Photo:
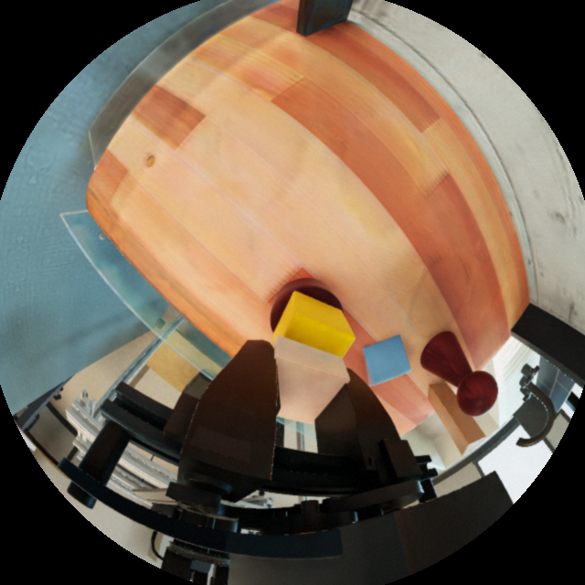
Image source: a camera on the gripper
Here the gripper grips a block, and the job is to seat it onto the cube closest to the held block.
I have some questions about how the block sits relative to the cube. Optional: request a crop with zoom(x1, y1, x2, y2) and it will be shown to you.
zoom(180, 270, 380, 470)
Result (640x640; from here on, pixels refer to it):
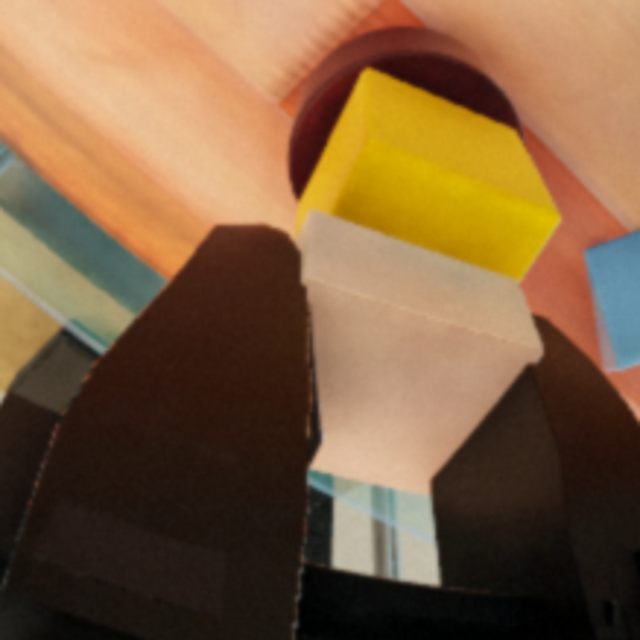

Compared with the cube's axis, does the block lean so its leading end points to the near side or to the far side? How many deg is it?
1° to the far side

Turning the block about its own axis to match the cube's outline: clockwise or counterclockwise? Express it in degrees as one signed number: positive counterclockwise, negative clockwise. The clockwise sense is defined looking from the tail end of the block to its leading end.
-1

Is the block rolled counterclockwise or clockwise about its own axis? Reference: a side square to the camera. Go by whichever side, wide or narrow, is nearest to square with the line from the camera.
Clockwise

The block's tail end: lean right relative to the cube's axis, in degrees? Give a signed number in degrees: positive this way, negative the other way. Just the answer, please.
1

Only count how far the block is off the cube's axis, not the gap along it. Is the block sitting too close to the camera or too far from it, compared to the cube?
Too far

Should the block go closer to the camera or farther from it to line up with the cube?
Closer

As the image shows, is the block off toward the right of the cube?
No

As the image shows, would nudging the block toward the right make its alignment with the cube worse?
No
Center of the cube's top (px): x=421, y=267
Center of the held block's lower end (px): x=371, y=328
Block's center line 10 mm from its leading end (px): x=374, y=381
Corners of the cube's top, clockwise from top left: x=367, y=138, x=567, y=217, x=463, y=367, x=280, y=309
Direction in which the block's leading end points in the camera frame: [-0.02, -0.31, 0.95]
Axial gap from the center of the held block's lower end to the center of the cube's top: 5.1 mm
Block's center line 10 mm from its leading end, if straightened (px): x=373, y=382
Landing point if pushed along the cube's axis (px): x=370, y=304
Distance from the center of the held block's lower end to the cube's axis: 9.0 mm
